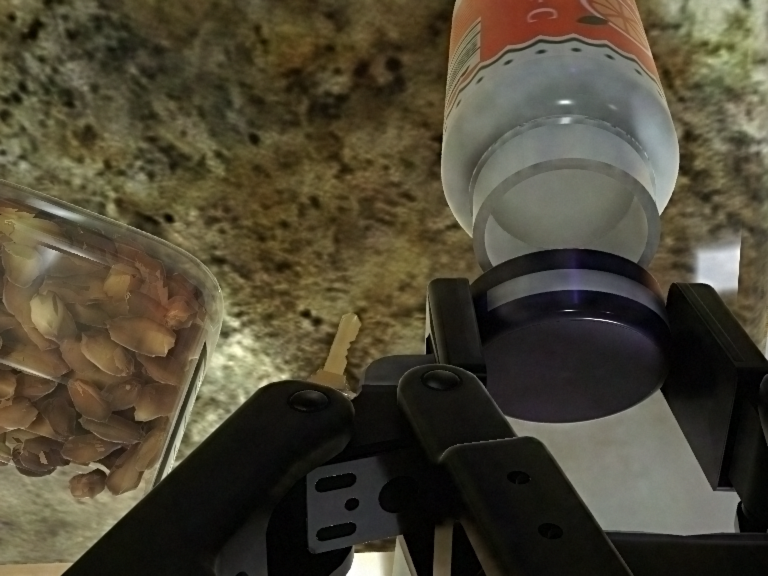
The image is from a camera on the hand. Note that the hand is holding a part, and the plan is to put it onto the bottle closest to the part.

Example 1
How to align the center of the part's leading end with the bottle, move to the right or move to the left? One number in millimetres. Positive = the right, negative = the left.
2.6
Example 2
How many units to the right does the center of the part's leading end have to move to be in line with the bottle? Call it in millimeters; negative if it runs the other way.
2.6
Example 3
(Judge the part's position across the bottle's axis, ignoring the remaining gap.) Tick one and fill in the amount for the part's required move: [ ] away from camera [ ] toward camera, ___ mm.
Toward camera, 12.1 mm
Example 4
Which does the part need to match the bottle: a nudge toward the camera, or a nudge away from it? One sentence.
It needs a nudge toward the camera.
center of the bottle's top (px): (565, 237)
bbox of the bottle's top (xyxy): [471, 157, 660, 308]
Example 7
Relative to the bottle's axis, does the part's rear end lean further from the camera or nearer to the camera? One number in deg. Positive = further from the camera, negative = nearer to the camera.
13
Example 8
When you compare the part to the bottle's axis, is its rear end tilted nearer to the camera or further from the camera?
further
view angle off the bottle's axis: 36 degrees
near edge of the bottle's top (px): (557, 157)
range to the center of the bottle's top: 17.9 cm
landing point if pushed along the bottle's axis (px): (556, 287)
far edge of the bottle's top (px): (571, 308)
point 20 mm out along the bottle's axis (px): (572, 304)
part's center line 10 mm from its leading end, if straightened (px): (561, 346)
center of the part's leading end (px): (558, 311)
